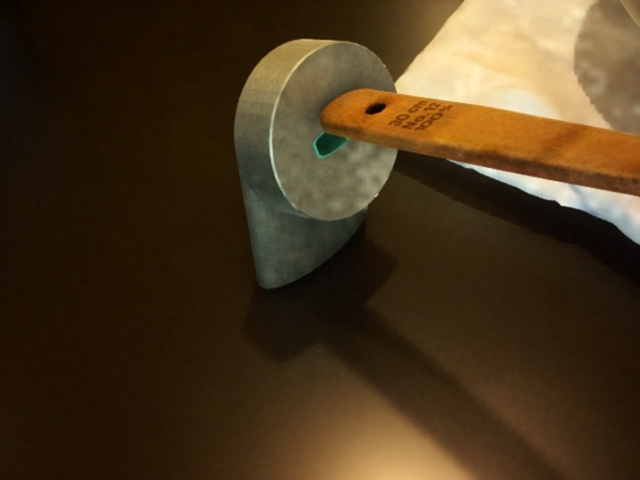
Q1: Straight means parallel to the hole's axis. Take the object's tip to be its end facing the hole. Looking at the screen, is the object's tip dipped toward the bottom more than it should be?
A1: No
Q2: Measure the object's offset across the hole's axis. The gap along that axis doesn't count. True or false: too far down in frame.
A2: False
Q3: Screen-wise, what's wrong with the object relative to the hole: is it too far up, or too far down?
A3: It's too far up on the screen.
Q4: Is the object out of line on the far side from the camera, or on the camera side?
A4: On the camera side, 5.7 mm.
